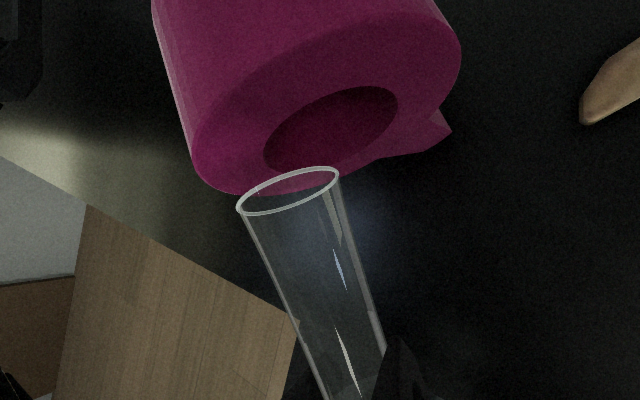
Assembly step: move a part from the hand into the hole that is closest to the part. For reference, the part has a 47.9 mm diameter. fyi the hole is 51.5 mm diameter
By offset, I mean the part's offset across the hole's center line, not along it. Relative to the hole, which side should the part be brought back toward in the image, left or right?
Right

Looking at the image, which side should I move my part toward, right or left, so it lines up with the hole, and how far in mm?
Right, 24.1 mm

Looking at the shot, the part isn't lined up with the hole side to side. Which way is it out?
Left

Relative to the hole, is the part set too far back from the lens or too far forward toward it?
Too far back from the lens, 26.0 mm.

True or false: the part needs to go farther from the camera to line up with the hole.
False

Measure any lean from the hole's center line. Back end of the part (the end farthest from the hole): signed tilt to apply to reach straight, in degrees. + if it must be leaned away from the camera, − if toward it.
-3°

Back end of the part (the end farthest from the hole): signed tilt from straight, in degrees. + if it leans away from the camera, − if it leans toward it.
3°

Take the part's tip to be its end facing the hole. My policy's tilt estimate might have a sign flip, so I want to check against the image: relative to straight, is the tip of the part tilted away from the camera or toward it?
The tip is tilted toward the camera.
